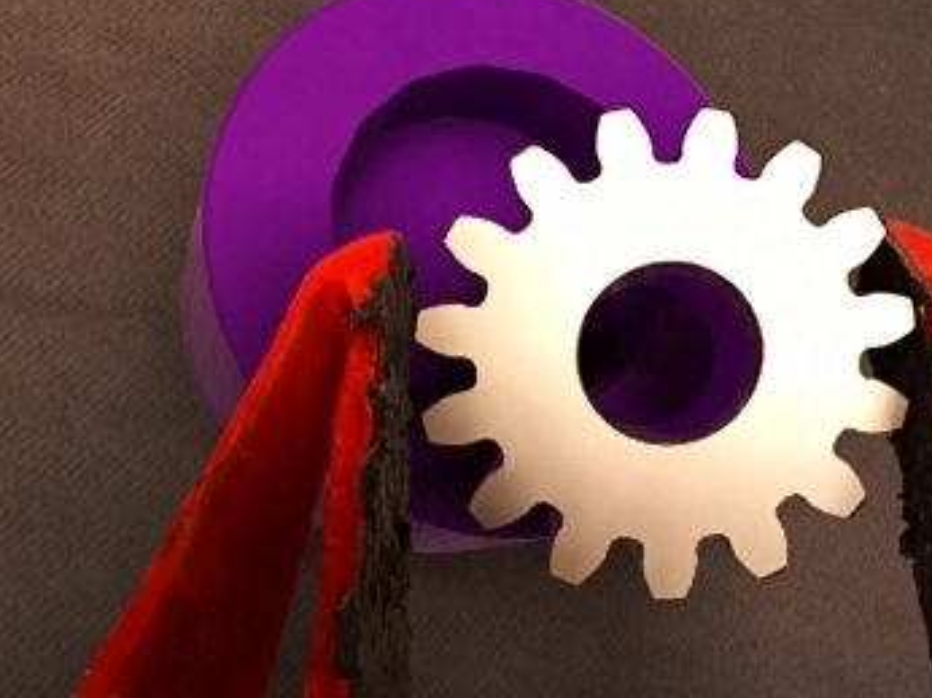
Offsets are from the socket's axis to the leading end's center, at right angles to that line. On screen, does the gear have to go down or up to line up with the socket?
Up

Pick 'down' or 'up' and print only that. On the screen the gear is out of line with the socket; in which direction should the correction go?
up

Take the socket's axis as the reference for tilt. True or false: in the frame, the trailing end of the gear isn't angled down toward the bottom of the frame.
False

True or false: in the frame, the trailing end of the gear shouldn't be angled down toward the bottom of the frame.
True

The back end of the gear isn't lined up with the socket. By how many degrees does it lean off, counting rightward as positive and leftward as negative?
-21°

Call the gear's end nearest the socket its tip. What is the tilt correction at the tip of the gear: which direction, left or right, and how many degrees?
Left, 21°

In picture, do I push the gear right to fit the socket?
No

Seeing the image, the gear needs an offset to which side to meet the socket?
The left

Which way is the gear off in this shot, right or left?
It's off to the right.
